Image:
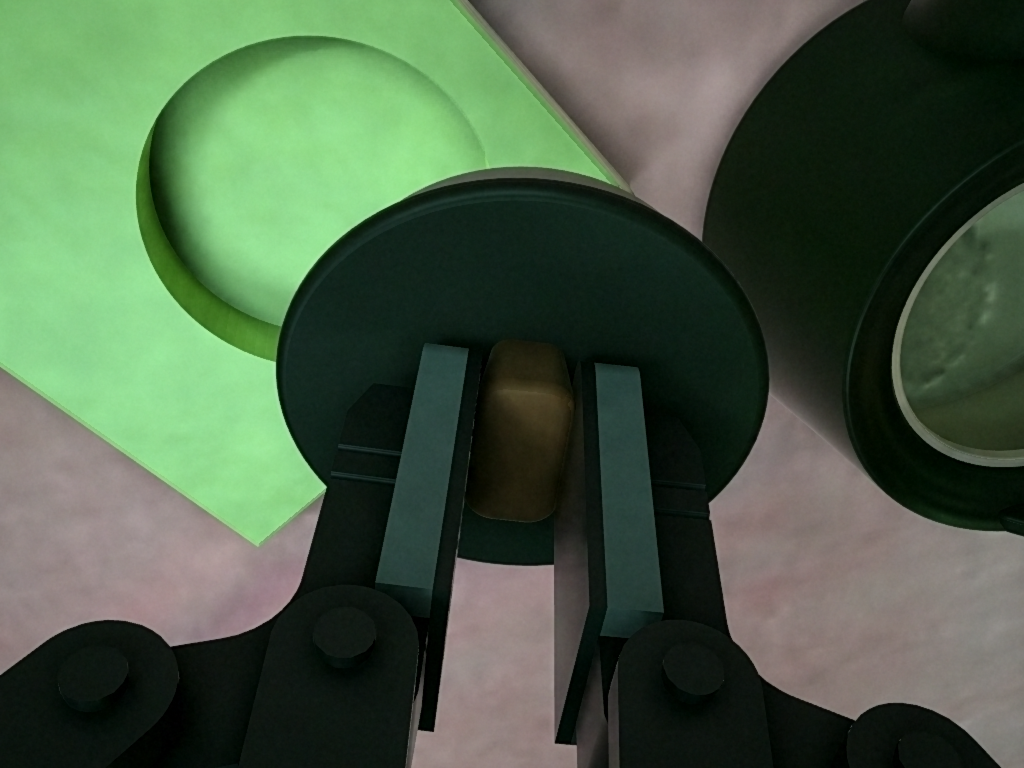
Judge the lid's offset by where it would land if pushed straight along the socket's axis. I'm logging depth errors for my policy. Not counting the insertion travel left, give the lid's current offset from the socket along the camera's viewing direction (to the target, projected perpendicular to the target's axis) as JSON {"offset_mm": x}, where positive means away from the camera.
{"offset_mm": -3}
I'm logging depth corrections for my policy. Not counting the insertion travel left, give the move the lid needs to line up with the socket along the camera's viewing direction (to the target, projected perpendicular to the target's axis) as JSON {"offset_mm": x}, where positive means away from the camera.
{"offset_mm": 3}
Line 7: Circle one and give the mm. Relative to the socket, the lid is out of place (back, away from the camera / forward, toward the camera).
Forward, toward the camera, 3 mm
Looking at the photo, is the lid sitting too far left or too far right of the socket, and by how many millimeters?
Too far right, 29 mm
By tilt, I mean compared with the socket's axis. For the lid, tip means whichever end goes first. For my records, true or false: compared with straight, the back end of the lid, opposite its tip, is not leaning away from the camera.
False
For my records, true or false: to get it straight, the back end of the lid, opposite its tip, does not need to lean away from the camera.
True
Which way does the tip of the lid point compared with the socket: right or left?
Right
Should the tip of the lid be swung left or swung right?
It should be swung left.
